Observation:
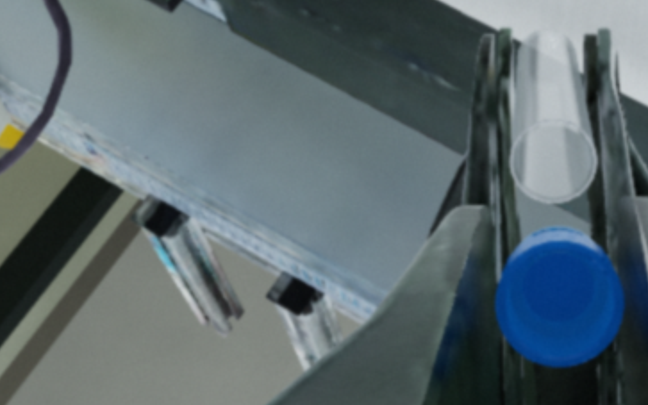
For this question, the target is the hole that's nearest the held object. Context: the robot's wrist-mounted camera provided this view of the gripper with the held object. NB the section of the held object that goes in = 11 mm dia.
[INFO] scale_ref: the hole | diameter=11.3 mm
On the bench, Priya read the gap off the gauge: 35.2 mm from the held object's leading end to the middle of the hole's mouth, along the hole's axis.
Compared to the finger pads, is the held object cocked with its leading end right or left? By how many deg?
left, 0.8°

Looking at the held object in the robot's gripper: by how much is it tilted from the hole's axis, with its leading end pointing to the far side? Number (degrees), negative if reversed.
9.8

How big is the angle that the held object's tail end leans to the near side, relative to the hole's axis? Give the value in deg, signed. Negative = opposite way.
9.8

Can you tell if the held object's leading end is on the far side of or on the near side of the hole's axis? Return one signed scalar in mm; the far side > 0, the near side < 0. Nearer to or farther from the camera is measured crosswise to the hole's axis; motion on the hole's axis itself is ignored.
2.8

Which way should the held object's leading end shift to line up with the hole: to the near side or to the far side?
near side
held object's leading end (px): (557, 272)
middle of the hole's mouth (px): (553, 161)
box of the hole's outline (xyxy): [512, 122, 594, 200]
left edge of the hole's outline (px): (512, 164)
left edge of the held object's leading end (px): (509, 275)
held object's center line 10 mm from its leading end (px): (558, 290)
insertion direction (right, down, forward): [-0.02, -0.26, 0.97]
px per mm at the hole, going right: 7.2
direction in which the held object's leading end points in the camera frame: [-0.01, -0.09, 1.00]
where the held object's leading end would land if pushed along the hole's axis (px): (552, 181)
